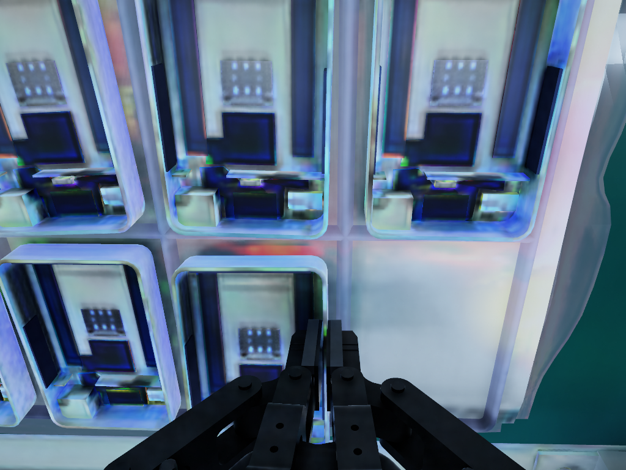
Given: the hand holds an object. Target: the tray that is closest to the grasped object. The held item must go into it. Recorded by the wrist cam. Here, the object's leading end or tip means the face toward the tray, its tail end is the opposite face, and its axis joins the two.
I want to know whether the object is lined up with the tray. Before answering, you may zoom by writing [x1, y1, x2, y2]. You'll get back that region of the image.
[120, 140, 450, 470]
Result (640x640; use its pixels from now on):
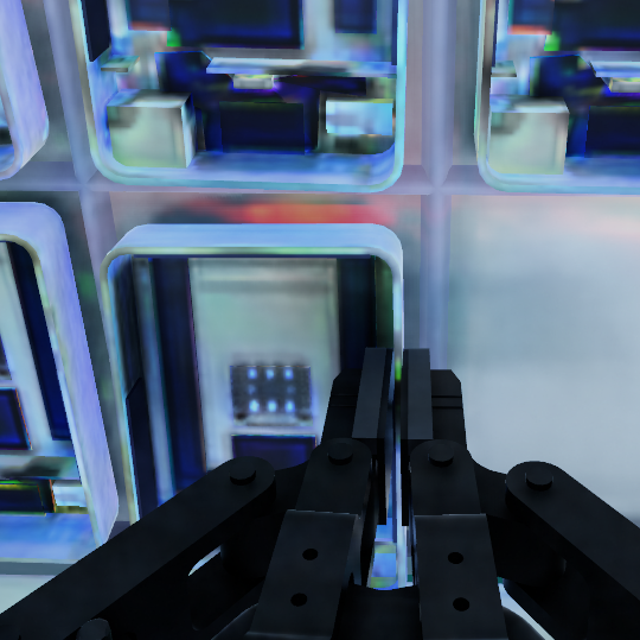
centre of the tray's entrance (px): [275, 391]
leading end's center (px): [274, 414]
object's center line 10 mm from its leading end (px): [267, 436]
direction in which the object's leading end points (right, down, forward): [0.06, -0.29, 0.95]
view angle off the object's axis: 33 degrees
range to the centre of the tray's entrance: 24.0 cm
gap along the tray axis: 0.009 m
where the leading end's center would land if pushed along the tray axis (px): [278, 392]
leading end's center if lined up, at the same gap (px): [270, 413]
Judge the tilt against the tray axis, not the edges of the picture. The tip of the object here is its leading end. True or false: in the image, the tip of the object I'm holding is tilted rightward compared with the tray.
True
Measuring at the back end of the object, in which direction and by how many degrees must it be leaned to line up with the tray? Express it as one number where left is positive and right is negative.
-2°
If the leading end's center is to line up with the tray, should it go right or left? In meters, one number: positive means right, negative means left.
-0.001
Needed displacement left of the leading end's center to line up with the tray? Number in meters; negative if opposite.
+0.001
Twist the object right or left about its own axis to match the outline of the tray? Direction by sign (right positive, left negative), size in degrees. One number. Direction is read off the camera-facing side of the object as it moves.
+1
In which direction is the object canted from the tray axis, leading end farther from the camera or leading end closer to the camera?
farther
